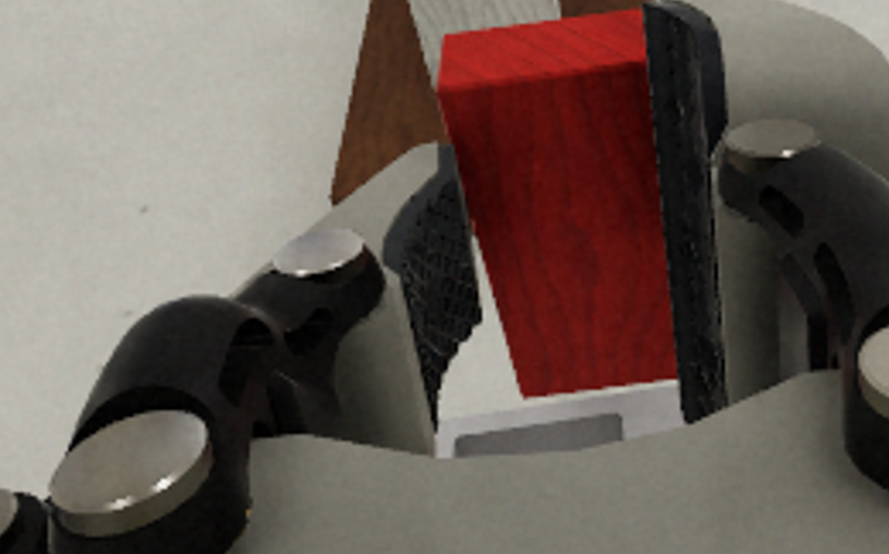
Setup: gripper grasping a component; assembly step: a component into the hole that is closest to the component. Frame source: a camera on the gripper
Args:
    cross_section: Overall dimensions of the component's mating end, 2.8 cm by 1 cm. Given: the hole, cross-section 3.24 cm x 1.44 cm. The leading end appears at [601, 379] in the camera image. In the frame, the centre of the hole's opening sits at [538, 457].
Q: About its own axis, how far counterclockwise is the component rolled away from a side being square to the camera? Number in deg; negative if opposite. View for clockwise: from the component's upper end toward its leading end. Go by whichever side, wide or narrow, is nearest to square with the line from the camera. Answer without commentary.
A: -4
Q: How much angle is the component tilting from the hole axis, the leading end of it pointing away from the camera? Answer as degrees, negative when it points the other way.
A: -1
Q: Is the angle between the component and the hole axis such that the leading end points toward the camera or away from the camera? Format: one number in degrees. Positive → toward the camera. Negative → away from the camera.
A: 1
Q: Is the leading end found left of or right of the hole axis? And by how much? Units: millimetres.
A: right, 14.2 mm
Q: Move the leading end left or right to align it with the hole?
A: left
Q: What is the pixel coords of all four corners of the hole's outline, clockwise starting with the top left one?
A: [453, 436], [621, 411], [628, 478], [450, 505]
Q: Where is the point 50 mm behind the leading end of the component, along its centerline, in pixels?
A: [561, 153]
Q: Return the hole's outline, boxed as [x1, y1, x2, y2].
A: [450, 411, 628, 505]
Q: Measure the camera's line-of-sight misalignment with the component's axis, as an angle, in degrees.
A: 39°
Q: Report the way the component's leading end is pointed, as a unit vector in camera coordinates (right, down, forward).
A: [0.11, 0.80, 0.60]
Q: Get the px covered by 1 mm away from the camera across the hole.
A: 4.6
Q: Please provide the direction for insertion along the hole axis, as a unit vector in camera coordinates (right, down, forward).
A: [0.12, 0.78, 0.62]
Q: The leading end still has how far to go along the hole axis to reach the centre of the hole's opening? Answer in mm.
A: 19.8 mm
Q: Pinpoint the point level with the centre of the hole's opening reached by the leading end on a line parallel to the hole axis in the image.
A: [615, 446]
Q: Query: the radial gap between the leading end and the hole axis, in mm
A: 14.3 mm
